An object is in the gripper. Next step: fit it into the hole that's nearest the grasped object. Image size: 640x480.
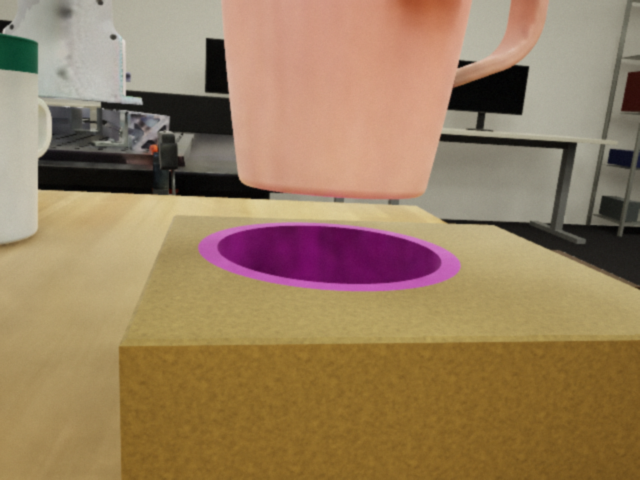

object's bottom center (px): [331, 189]
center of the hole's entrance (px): [329, 249]
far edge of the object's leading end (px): [332, 183]
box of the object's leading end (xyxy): [238, 180, 424, 200]
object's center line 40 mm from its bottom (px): [343, 25]
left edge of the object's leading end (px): [240, 182]
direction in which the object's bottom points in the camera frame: [-0.07, 0.98, 0.17]
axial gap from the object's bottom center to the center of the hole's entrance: 0.0158 m
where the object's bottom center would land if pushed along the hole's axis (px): [327, 249]
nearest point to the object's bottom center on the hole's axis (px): [333, 189]

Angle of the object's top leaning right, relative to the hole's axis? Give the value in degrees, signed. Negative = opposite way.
0

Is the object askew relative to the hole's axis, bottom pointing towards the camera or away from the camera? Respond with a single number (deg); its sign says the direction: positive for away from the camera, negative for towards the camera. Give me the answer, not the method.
-3

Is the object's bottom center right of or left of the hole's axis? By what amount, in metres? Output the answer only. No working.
left, 0.0006 m

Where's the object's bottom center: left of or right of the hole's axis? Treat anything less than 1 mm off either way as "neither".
neither
